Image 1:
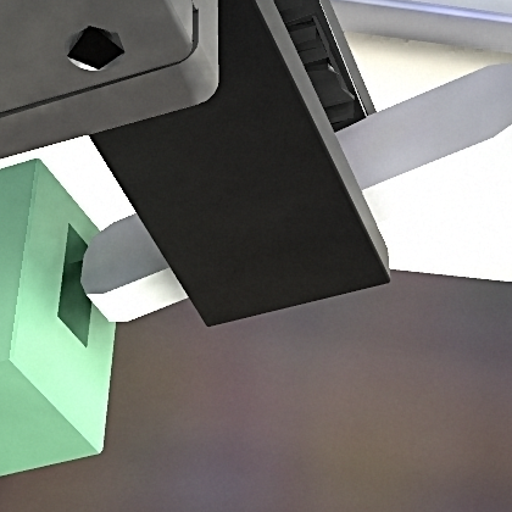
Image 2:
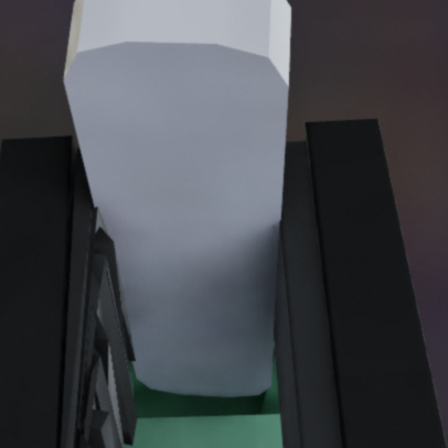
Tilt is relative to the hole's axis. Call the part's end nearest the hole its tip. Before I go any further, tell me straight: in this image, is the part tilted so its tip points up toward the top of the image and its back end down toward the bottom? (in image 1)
No
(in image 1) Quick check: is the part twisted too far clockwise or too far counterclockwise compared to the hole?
clockwise
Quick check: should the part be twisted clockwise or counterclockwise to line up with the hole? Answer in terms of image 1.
counterclockwise
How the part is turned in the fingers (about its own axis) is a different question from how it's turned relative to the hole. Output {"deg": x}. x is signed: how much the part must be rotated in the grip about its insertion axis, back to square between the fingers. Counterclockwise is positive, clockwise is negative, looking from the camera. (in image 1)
{"deg": 6}
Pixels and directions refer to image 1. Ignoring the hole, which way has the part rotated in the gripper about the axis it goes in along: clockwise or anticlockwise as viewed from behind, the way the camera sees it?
clockwise
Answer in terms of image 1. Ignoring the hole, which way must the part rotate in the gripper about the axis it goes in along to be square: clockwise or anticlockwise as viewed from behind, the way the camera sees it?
anticlockwise
